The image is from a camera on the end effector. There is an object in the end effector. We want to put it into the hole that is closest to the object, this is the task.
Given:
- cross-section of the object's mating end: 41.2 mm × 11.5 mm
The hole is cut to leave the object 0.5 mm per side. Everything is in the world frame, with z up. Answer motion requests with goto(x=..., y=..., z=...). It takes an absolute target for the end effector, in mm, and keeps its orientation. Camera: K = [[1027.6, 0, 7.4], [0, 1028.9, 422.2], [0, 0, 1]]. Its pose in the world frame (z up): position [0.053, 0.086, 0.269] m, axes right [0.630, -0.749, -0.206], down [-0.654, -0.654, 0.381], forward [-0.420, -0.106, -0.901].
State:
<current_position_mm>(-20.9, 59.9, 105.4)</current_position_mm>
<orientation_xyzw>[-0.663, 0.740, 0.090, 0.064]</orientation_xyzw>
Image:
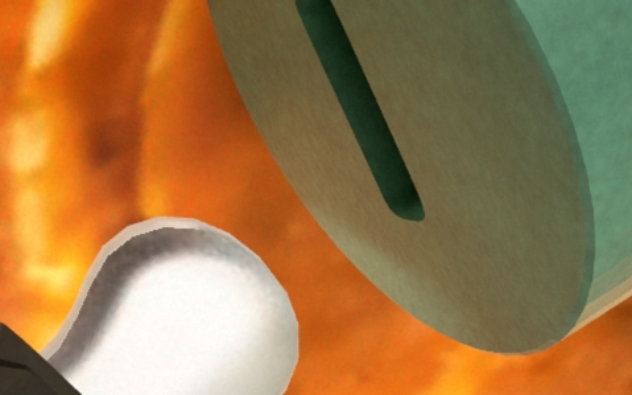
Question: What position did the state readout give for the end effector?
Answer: (-20.9, 59.9, 105.4)
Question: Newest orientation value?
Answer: [-0.663, 0.740, 0.090, 0.064]
